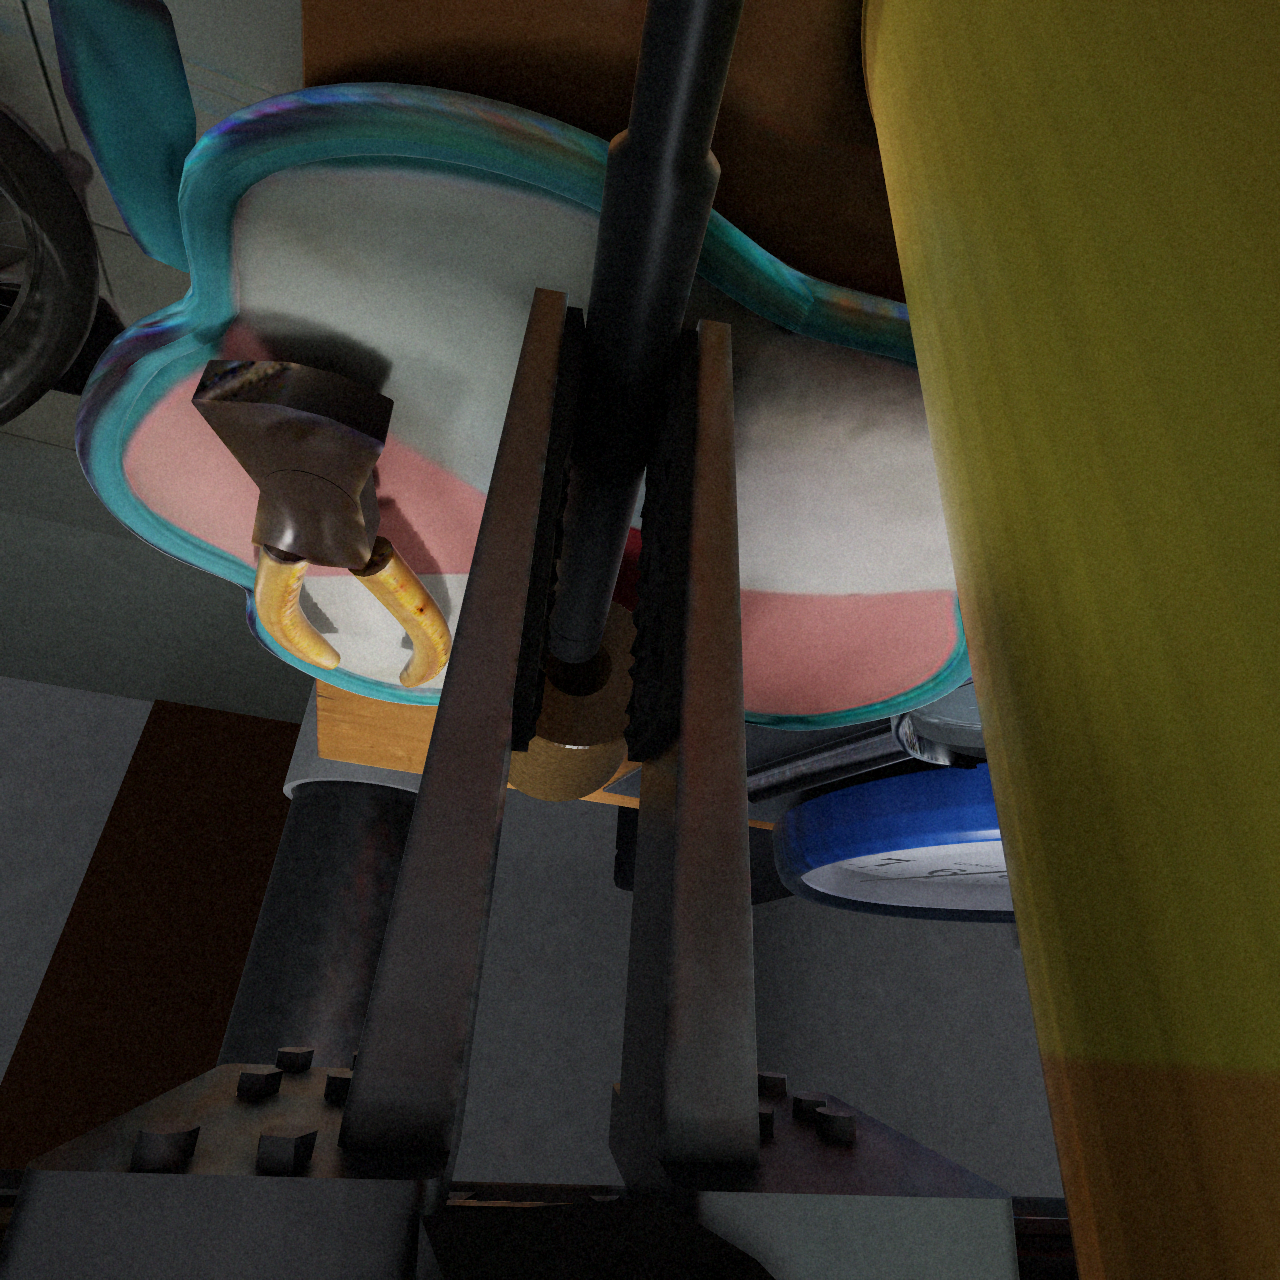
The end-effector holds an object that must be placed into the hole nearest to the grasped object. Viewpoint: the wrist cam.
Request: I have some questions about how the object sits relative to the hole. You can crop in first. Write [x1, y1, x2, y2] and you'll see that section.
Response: [460, 520, 690, 750]
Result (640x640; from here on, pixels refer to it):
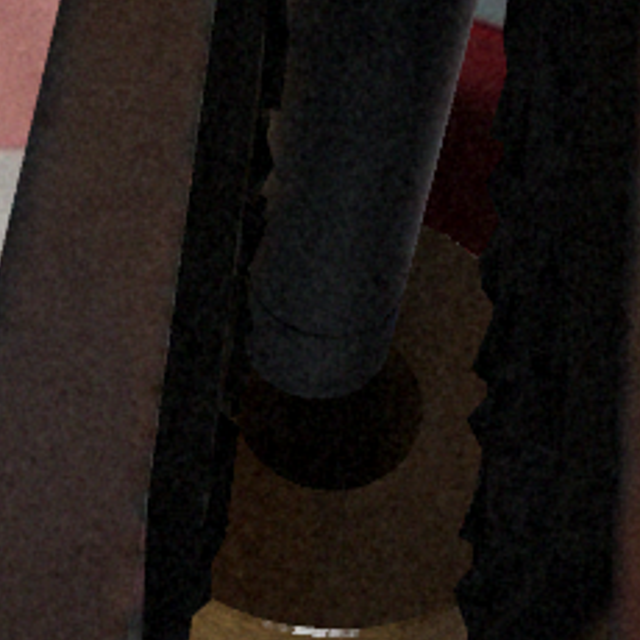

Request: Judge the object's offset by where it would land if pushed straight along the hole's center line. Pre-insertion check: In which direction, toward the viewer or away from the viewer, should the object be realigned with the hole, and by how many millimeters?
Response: Toward the viewer, 1 mm

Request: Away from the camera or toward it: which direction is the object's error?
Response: Away from the camera.

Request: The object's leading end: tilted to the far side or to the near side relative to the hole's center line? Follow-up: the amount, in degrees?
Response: near side, 2°

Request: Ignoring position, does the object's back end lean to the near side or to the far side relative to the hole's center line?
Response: far side

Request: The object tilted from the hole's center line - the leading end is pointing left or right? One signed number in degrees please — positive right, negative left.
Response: +2

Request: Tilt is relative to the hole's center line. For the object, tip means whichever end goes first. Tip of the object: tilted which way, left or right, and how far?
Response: 2° to the right
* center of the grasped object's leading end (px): [314, 335]
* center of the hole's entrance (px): [329, 403]
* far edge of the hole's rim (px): [351, 322]
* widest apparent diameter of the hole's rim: 189 px
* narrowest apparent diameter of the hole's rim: 169 px
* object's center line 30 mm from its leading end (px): [358, 106]
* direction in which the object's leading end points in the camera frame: [-0.17, 0.49, 0.85]
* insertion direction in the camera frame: [-0.20, 0.45, 0.87]
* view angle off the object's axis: 30°
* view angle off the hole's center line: 26°

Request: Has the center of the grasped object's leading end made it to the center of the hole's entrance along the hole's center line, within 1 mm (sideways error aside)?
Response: no
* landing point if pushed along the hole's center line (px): [303, 378]
